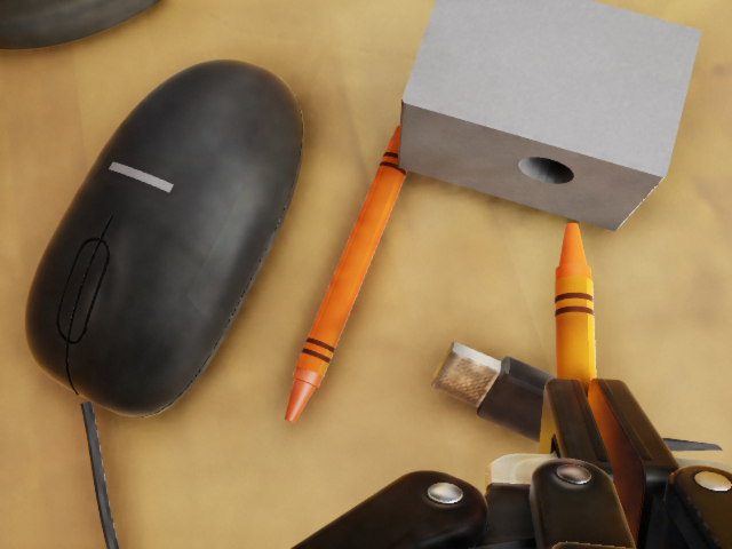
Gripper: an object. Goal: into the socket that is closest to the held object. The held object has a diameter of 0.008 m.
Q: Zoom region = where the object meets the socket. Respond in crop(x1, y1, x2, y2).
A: crop(450, 110, 700, 360)
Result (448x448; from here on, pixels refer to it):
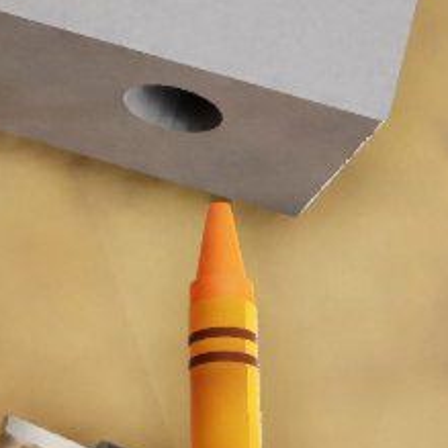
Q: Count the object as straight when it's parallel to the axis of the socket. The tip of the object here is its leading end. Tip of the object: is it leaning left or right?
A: Left.
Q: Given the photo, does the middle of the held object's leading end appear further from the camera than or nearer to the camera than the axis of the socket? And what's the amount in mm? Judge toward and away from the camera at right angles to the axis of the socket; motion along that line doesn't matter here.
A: 1.3 mm nearer
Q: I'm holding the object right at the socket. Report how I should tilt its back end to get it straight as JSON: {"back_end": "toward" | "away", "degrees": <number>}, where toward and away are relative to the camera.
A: {"back_end": "away", "degrees": 5.2}
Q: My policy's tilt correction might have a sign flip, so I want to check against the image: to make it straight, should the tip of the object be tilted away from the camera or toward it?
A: The tip should be tilted toward the camera.
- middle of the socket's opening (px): (172, 109)
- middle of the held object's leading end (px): (218, 204)
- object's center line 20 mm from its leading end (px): (223, 356)
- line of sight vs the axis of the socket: 65.3 deg
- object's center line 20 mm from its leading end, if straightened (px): (177, 354)
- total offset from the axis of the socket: 8.7 mm
